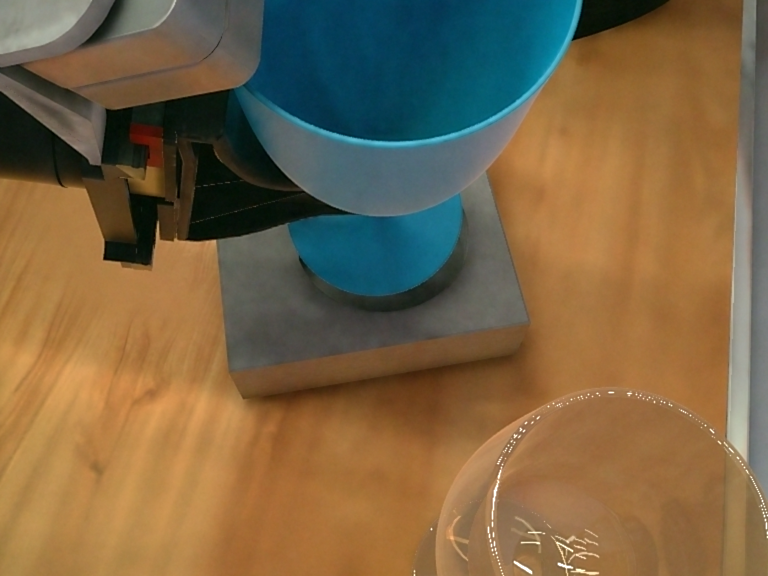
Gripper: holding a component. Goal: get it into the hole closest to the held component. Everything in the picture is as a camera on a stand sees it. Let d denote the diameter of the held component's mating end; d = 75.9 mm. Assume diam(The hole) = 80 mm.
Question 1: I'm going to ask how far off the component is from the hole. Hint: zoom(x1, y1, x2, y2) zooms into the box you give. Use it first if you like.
zoom(210, 0, 670, 460)
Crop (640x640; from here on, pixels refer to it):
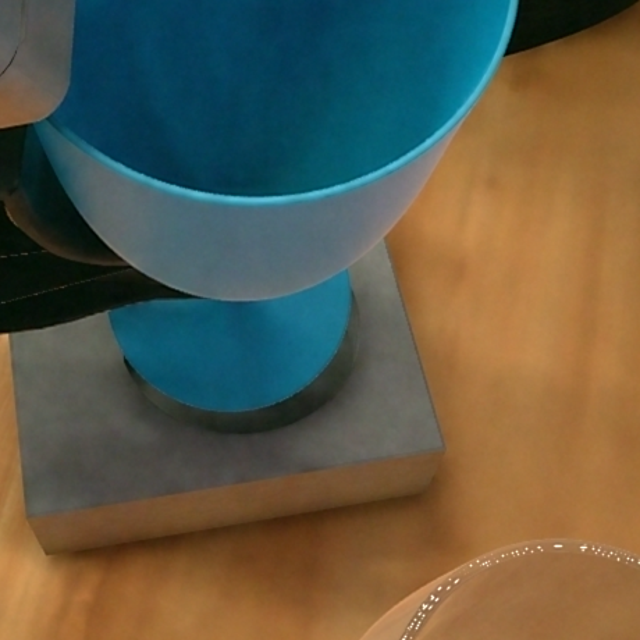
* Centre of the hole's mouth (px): (239, 322)
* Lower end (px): (229, 292)
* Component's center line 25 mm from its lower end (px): (230, 265)
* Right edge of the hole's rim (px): (360, 324)
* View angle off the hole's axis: 30 degrees
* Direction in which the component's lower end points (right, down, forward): [-0.03, 0.21, 0.98]
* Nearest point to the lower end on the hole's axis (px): (240, 291)
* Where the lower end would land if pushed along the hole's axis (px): (228, 323)

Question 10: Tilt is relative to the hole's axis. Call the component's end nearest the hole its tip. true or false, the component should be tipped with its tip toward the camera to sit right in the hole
true

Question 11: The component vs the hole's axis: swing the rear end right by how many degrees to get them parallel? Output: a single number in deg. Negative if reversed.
-1

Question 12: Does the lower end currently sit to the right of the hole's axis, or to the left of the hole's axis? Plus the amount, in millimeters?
3.4 mm left
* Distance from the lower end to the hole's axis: 3.5 mm
